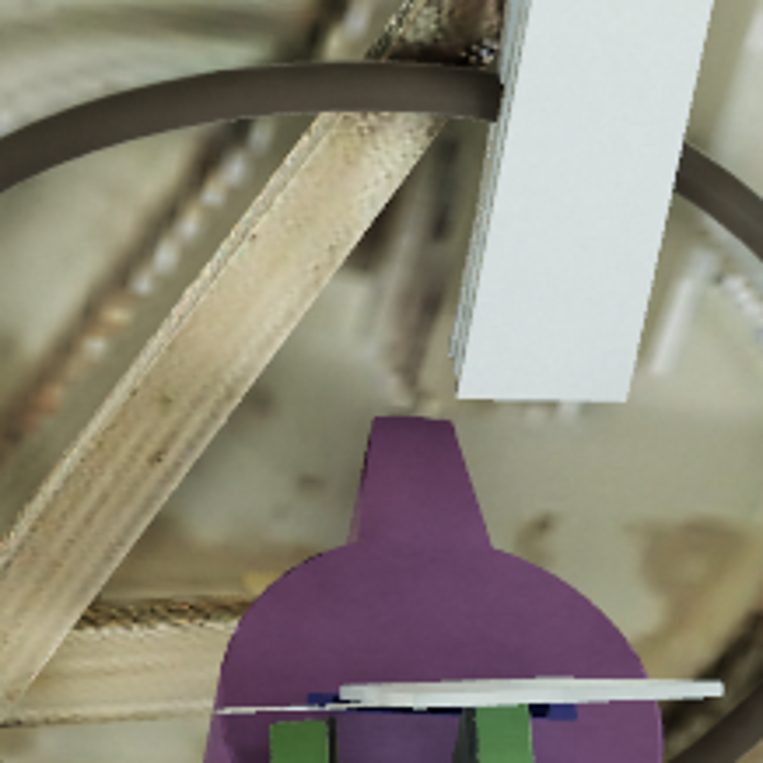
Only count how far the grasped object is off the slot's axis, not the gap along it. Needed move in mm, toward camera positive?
1.8 mm
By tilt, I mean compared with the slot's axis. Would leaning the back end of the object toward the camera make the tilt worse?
Yes
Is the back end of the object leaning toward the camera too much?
Yes
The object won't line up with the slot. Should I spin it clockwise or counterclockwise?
Spin it 2° clockwise.
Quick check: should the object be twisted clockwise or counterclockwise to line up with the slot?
clockwise
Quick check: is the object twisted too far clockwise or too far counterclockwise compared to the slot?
counterclockwise
